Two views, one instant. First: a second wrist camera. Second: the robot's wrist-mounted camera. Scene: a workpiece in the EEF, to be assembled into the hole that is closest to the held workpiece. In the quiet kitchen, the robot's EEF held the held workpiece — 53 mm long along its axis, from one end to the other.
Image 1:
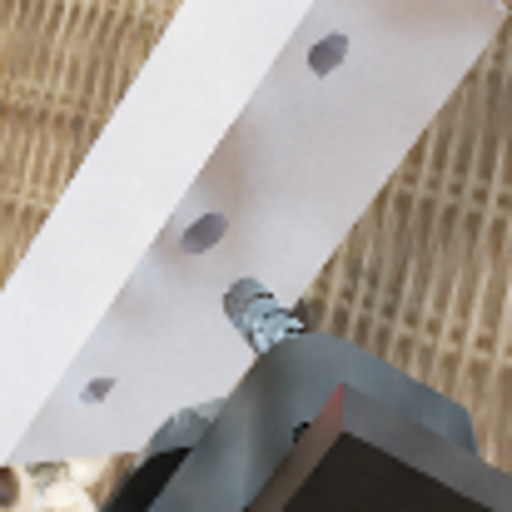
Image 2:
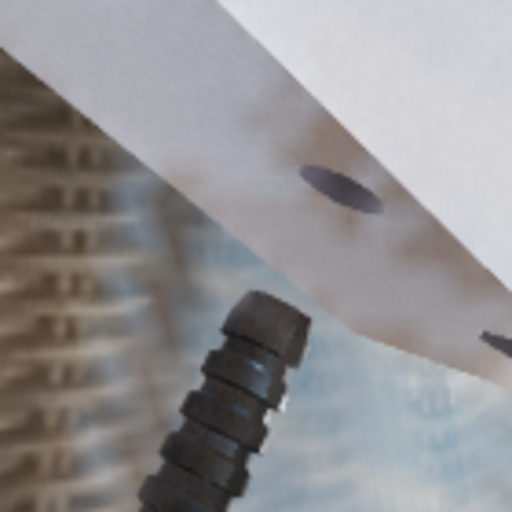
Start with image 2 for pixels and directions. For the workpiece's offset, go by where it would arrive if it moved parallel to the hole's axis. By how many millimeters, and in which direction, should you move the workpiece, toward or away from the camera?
2.1 mm away from the camera

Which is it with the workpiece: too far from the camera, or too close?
Too close to the camera, 2.1 mm.

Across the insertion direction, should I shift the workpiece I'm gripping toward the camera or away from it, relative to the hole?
I should shift it away from the camera.

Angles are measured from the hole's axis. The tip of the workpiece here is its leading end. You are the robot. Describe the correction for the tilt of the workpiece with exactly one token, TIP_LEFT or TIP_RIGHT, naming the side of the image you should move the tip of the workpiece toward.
TIP_RIGHT

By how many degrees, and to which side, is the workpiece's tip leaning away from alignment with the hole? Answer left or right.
3 degrees, left
